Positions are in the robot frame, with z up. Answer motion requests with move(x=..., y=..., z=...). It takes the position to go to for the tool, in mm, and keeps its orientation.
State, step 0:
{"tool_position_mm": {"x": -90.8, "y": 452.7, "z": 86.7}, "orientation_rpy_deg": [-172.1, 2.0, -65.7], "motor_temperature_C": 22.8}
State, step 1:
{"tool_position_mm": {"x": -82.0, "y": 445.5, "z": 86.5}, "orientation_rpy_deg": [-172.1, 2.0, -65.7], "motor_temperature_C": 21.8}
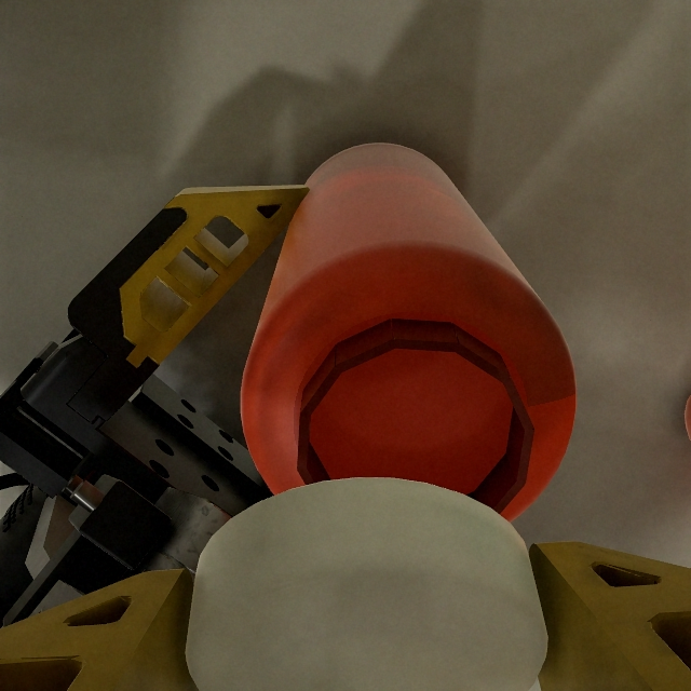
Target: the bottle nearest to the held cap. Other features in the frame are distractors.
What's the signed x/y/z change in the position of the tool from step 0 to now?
{"x": 8.8, "y": -7.2, "z": -0.2}
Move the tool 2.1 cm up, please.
move(x=-82.0, y=445.5, z=107.5)
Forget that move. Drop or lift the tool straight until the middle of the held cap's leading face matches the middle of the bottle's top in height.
move(x=-82.0, y=445.5, z=64.7)
